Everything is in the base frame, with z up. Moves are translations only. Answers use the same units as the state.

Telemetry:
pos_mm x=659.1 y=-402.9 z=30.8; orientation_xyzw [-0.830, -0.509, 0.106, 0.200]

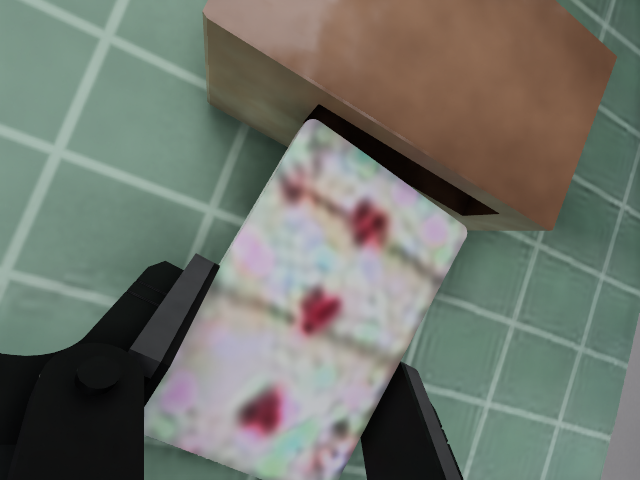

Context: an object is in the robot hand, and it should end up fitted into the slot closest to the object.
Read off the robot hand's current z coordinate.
30.8 mm
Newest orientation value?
[-0.830, -0.509, 0.106, 0.200]
